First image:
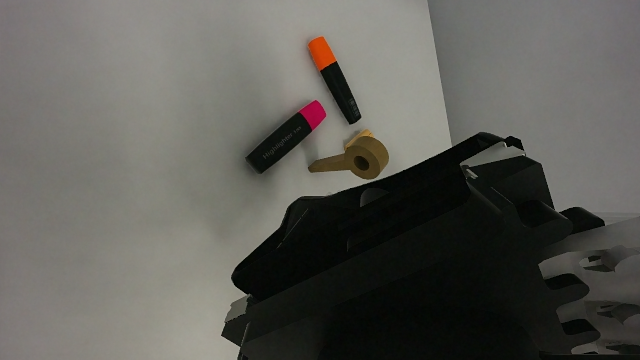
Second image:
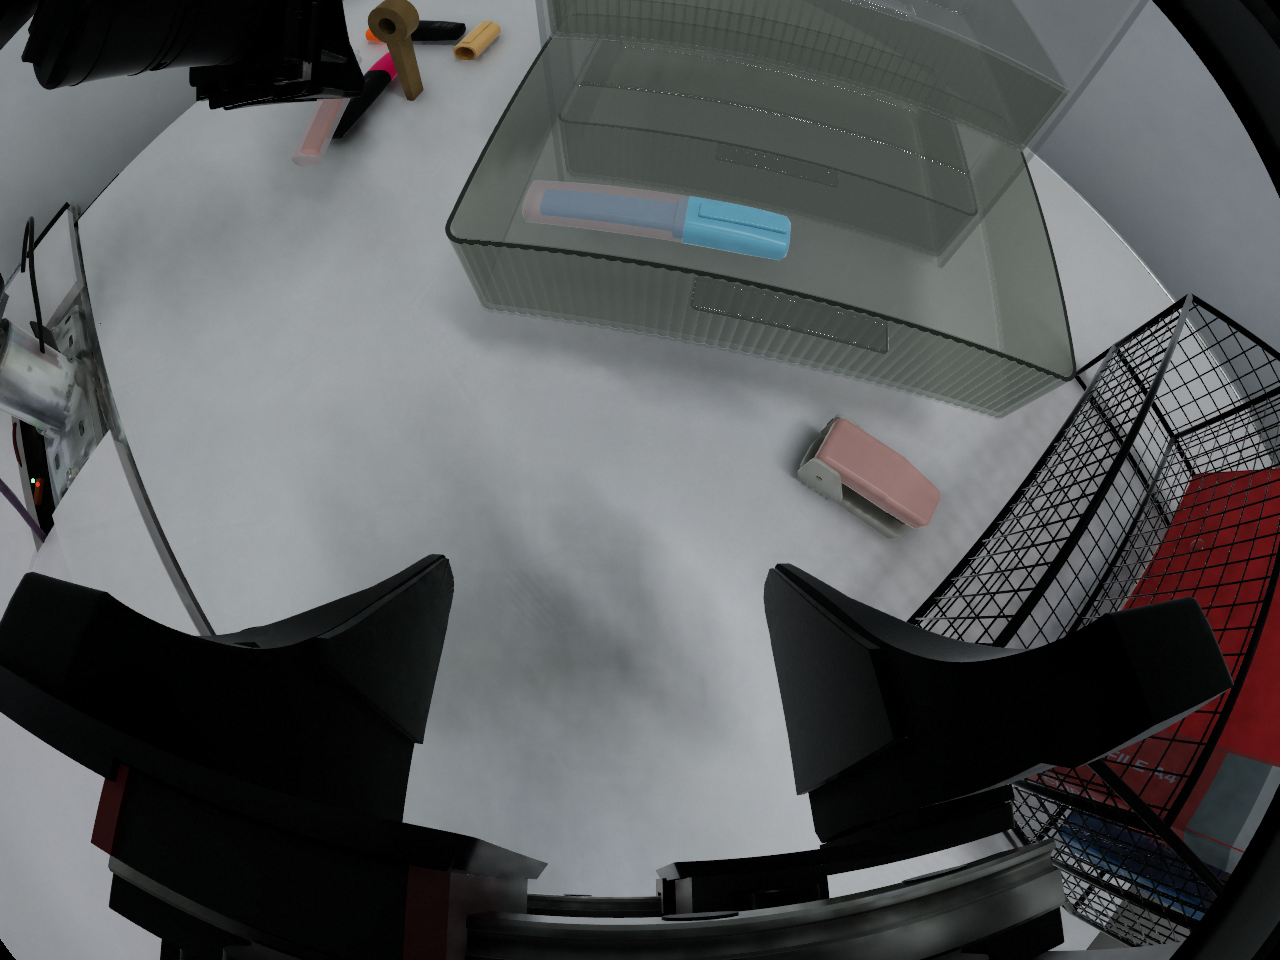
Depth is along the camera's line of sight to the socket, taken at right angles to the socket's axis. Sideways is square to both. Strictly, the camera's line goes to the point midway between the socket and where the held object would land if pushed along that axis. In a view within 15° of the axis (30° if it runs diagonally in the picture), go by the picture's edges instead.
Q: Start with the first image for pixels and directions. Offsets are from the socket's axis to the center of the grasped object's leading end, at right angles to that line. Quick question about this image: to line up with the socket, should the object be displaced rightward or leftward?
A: It should be displaced leftward.
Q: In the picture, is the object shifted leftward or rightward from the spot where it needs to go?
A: It's shifted rightward.
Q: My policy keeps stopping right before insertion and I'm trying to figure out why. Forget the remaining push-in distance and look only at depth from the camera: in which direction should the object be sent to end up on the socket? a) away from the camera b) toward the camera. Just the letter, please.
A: a
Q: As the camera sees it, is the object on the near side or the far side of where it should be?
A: the near side
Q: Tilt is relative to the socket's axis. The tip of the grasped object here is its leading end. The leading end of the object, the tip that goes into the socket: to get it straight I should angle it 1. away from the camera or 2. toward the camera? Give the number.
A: 1
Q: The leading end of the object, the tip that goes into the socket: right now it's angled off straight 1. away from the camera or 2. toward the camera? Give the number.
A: 2
